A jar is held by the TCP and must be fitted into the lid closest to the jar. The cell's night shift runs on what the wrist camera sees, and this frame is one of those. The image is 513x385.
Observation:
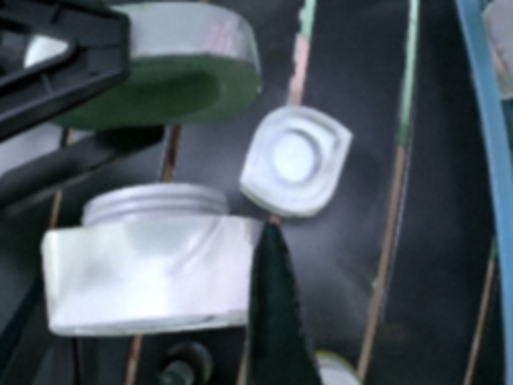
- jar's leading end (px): (155, 206)
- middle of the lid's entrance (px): (145, 98)
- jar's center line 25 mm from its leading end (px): (163, 306)
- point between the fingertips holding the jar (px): (159, 259)
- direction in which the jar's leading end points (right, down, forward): [-0.08, -0.98, 0.18]
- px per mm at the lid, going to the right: 4.2
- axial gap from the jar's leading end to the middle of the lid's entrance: 24.5 mm
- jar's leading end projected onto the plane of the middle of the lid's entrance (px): (147, 113)
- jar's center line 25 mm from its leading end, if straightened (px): (163, 307)
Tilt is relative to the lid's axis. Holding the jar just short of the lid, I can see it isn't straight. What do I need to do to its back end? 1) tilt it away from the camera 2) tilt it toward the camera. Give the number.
1
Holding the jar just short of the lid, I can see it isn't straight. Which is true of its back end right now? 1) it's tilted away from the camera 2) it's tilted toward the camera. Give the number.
2
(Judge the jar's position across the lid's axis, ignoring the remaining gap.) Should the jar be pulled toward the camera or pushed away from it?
pulled
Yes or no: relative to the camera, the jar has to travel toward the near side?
Yes
